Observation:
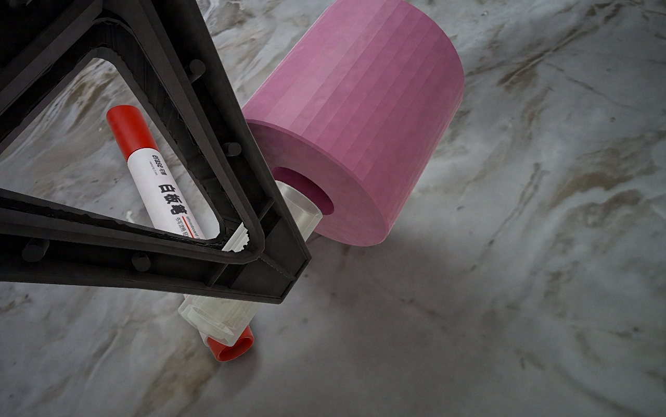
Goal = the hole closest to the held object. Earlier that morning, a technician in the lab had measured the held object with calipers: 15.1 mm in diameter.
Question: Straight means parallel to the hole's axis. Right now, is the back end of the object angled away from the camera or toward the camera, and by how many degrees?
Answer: Away from the camera, 7 degrees
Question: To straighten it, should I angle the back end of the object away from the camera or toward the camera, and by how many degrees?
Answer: Toward the camera, 7 degrees
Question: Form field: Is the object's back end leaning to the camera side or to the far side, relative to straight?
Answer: The back end leans 7° to the far side.
